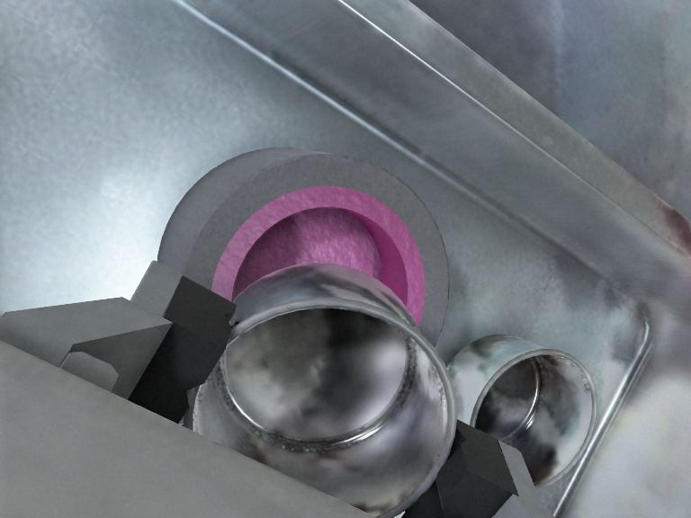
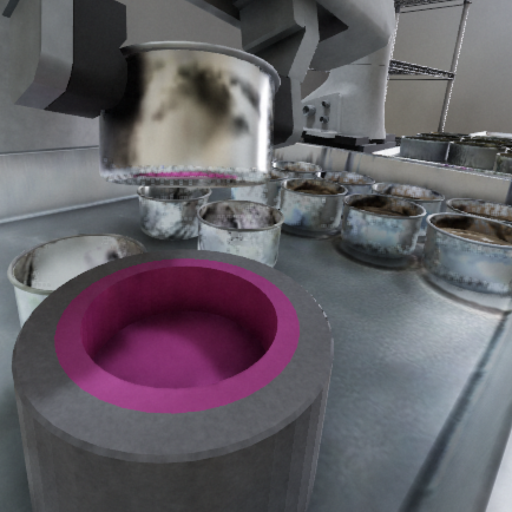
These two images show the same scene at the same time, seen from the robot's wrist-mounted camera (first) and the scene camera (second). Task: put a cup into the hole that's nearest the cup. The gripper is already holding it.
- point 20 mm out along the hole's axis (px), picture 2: (183, 227)
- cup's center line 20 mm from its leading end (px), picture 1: (321, 413)
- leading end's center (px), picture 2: (187, 183)
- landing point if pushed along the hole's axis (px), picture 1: (276, 321)
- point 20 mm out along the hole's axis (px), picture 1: (358, 323)
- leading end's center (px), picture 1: (316, 358)
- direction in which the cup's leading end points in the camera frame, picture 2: [-0.01, 1.00, -0.05]
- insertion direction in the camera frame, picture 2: [-0.05, 0.96, 0.27]

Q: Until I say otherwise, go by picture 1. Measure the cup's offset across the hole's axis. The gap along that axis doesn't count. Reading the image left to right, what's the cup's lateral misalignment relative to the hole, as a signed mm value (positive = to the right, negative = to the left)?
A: -11.1 mm
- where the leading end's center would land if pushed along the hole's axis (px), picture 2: (186, 283)
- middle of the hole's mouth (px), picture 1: (323, 299)

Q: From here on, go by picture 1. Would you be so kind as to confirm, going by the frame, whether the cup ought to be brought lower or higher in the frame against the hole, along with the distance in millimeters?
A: Higher, 3.8 mm

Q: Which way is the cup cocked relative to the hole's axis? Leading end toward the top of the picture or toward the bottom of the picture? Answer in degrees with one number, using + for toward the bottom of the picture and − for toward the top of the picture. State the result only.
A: -7

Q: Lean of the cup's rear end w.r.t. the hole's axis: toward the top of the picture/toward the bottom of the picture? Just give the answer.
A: down
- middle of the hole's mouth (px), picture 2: (182, 311)
